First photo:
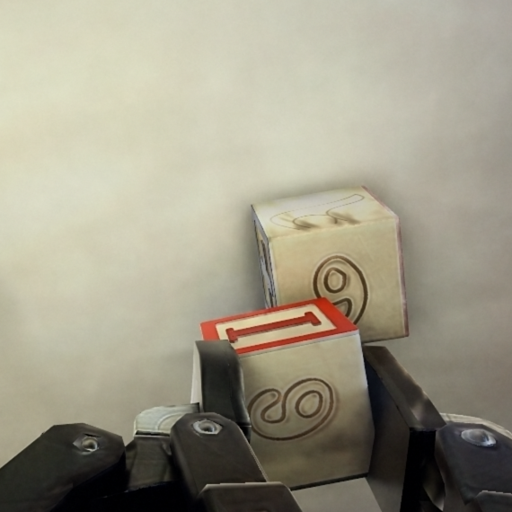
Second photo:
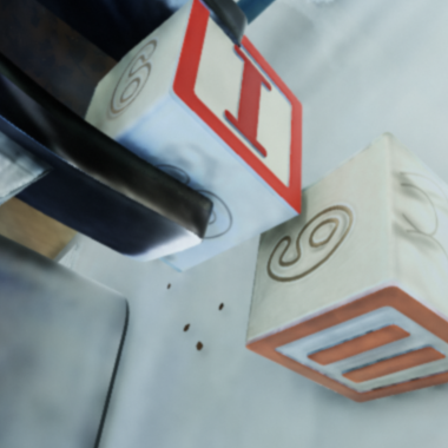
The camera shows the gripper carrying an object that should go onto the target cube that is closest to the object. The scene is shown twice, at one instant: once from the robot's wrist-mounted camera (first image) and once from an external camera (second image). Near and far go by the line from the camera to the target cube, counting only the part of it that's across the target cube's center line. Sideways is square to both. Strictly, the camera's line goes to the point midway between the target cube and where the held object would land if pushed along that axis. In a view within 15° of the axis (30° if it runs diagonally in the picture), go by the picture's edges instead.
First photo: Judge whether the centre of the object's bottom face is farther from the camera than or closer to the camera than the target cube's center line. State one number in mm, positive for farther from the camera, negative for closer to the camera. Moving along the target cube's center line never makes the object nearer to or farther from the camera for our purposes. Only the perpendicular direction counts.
9.3

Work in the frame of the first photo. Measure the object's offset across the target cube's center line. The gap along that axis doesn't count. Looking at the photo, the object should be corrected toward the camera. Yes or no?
Yes

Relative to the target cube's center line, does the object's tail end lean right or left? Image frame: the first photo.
right

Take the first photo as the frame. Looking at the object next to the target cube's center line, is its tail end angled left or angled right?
right

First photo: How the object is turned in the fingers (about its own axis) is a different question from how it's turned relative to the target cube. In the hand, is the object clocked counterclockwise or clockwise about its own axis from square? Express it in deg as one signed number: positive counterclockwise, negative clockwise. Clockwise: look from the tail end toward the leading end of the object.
13

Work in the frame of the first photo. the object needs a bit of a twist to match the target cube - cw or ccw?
cw

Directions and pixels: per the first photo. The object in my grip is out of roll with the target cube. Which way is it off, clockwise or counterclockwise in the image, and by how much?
Counterclockwise, by 2°.

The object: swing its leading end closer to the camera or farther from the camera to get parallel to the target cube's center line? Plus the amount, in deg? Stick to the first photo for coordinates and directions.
7° closer

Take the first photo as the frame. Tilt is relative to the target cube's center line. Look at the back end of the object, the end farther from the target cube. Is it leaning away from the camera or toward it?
Toward it
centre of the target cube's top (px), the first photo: (339, 289)
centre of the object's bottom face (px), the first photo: (273, 371)
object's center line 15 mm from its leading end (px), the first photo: (284, 393)
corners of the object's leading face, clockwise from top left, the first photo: (198, 320), (325, 296), (346, 421), (222, 443)
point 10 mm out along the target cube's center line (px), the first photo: (350, 304)
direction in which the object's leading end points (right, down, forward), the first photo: [0.04, -0.16, 0.99]
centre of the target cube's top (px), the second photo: (312, 242)
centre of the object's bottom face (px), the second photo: (240, 191)
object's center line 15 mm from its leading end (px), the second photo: (187, 144)
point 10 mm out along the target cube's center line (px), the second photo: (268, 211)
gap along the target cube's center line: 5.6 mm
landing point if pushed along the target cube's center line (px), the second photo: (261, 205)
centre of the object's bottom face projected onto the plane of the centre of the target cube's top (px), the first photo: (269, 360)

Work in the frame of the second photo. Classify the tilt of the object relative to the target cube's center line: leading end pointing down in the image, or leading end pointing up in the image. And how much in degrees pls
5° down
